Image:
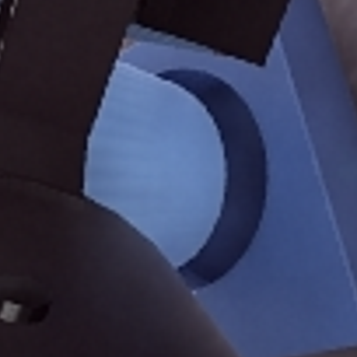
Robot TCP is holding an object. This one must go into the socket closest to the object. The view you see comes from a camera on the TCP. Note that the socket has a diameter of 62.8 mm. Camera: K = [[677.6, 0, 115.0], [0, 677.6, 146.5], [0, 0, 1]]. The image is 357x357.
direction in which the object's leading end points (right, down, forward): [0.70, 0.08, 0.71]
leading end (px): (148, 177)
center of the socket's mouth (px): (171, 178)
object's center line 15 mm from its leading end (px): (111, 174)
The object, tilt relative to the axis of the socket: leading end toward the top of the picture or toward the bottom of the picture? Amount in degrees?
0.3° up
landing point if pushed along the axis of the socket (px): (158, 178)
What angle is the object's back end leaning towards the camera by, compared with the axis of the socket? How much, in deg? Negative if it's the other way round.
0.5
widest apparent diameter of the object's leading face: 193 px
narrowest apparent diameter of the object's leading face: 144 px
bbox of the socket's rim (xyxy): [94, 68, 267, 292]
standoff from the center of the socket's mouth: 4.1 mm
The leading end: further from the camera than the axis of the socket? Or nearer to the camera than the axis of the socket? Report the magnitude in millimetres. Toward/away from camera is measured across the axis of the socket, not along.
4.9 mm further
